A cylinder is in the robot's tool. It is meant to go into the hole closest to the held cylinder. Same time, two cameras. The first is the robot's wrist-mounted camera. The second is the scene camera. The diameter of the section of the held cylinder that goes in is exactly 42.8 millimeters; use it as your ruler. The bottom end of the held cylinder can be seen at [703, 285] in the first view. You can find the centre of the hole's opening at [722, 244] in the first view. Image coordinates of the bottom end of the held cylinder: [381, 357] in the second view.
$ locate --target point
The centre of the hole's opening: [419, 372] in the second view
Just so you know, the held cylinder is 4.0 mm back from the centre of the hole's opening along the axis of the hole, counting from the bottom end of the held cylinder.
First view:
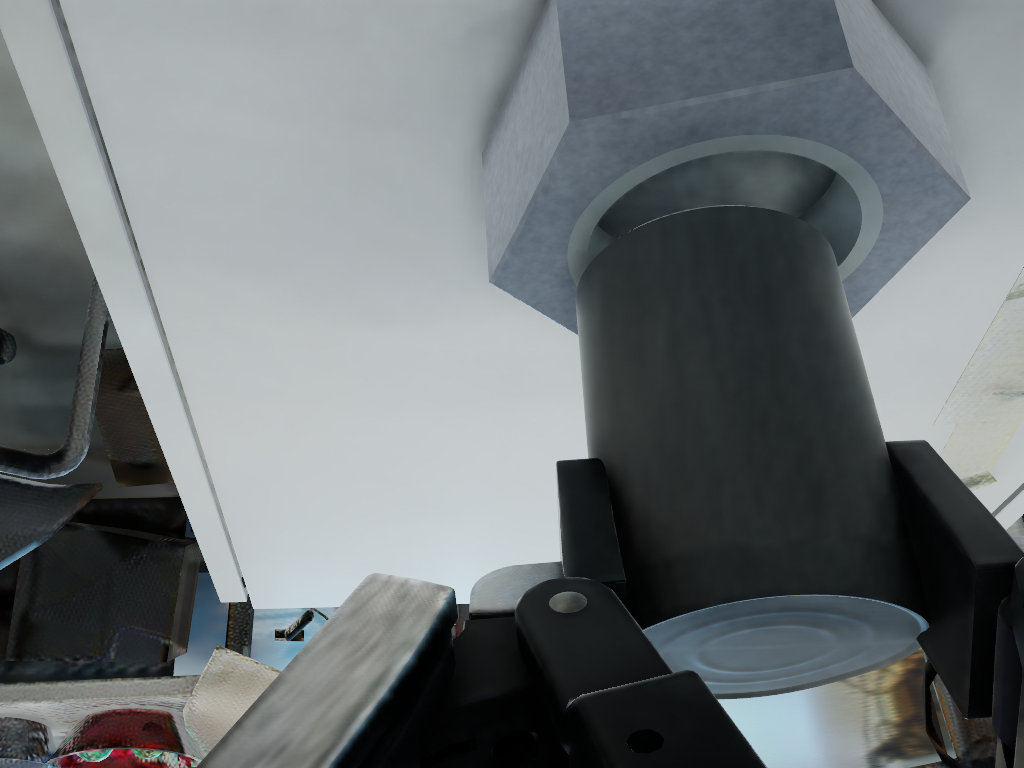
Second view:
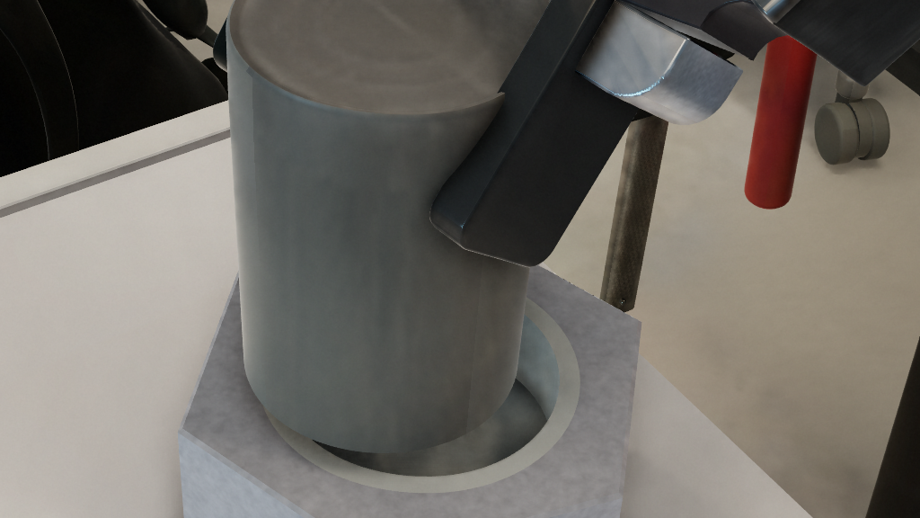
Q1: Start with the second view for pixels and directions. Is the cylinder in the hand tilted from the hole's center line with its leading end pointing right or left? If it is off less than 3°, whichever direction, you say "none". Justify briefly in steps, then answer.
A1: Leading end at [381, 357]
50 mm back along its center line: [390, 93]
If it were straight, that would be at [389, 94]
The difference has a component of 1.0 px right
At about 7.29 px/mm, that's 1.0 / 7.29 = 0.1 mm
Its tail end leans asin(0.1 / 50) = 0° that way
Final answer: none
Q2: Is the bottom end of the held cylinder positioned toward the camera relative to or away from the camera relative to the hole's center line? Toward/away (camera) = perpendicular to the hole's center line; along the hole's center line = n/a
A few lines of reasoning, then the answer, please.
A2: The second view: leading end at [381, 357], hole at [419, 372]
The first view: leading end at [703, 285], hole at [722, 244]
Let g be the gap along the axis, d the offset away from the second view's camera, and s the offset to the right in the second view
s ≈ -6.1 mm
In the second view it looks 1.9 mm out along the axis: 0.71 g + 0.7 d + 0.01 s = 1.9
In the first view it looks 5.9 mm out along the axis: 0.8 g - 0.49 d - 0.34 s = 5.9
Solving: g = 4.0 mm, d = -1.3 mm
Final answer: Toward
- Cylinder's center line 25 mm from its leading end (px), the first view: [726, 417]
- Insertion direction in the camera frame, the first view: [-0.06, -0.86, 0.51]
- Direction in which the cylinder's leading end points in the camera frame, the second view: [-0.05, 0.76, 0.65]
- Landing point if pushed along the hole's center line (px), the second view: [380, 376]
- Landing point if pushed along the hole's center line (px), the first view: [700, 266]
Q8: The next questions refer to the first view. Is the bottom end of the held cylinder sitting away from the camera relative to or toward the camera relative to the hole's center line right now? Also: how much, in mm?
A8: Away, 4.6 mm
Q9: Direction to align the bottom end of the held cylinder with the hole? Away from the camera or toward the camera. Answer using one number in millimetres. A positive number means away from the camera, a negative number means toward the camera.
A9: -4.6
